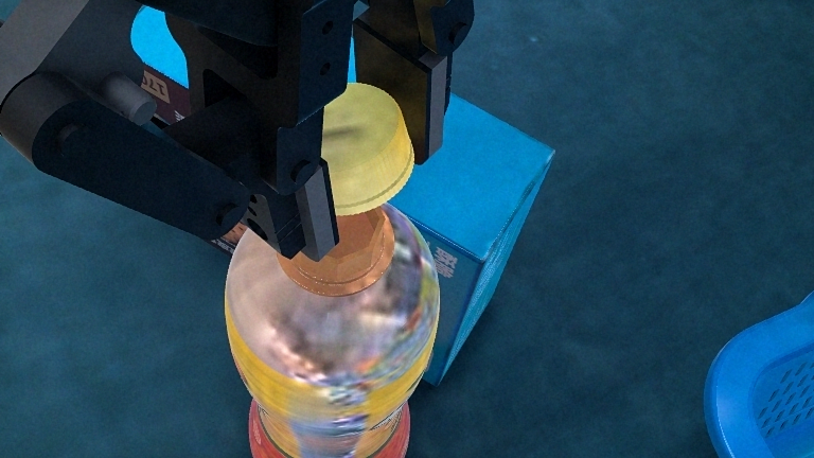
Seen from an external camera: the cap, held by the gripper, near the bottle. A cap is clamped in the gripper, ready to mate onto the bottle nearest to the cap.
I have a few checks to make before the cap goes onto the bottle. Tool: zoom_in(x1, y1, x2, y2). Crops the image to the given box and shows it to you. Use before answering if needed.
zoom_in(230, 40, 520, 330)
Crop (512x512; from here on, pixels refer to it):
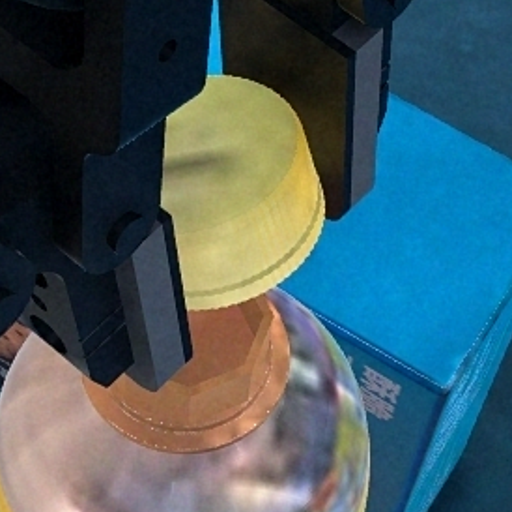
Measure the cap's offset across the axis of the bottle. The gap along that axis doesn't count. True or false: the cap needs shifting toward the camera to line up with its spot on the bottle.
True
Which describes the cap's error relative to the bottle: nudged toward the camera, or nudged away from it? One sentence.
It's nudged away from the camera.
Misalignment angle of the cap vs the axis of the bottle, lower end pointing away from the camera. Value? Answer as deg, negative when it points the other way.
-12
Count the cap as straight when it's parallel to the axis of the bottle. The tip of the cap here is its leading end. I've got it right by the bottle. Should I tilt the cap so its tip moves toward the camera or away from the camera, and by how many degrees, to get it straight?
Tip away from the camera, 12°
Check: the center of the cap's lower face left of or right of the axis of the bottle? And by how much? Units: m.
right, 0.0025 m
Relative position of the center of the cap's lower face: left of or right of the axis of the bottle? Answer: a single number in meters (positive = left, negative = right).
-0.0025
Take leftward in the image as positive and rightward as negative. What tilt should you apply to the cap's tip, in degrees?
16°
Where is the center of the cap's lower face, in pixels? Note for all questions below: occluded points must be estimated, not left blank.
[213, 223]
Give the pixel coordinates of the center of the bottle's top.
[187, 316]
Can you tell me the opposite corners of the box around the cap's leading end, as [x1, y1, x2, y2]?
[103, 142, 325, 311]
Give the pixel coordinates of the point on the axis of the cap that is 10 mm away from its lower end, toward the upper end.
[196, 171]
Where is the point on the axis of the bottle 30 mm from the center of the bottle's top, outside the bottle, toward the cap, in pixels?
[195, 210]
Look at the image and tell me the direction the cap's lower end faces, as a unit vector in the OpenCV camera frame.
[0.17, 0.62, 0.76]
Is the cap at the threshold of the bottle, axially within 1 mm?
no
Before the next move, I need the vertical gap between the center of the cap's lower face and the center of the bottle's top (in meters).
0.0219 m
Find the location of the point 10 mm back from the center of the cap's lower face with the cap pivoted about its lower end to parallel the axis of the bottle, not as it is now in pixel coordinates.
[216, 184]
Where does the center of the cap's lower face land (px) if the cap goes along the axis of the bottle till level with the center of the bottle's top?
[206, 299]
